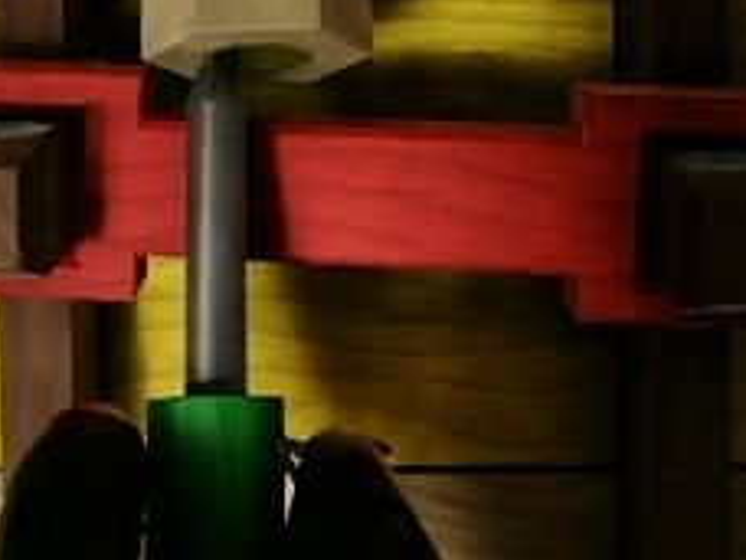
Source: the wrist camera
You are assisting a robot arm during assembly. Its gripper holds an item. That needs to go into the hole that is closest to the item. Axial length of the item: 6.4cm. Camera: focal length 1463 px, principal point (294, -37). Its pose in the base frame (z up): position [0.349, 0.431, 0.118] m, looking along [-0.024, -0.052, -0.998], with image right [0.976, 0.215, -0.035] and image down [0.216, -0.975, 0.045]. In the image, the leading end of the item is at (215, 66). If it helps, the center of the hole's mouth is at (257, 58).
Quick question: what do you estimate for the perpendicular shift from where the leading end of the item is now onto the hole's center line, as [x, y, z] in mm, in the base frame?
[4.9, 2.0, 1.8]
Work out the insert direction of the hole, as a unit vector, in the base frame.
[-0.24, 0.90, -0.36]
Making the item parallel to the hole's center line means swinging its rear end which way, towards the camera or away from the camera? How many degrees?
1 degree away
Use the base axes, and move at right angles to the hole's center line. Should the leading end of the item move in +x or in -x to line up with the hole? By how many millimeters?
4.9 mm +x
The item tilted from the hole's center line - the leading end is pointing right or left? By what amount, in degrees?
0 degrees
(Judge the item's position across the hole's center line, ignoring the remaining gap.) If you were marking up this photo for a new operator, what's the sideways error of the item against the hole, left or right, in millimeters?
Left, 5.1 mm
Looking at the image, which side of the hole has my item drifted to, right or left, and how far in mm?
Left, 5.1 mm
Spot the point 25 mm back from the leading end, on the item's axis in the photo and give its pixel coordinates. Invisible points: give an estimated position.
(216, 276)
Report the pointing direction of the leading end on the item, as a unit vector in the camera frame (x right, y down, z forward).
[-0.02, -0.94, 0.34]
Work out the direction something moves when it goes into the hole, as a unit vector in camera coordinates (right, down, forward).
[-0.03, -0.95, 0.32]
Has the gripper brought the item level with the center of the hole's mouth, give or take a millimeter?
Yes
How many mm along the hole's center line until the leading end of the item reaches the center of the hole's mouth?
0.4 mm
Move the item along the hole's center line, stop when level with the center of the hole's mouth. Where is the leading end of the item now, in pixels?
(215, 64)
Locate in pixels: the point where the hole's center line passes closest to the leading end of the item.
(257, 61)
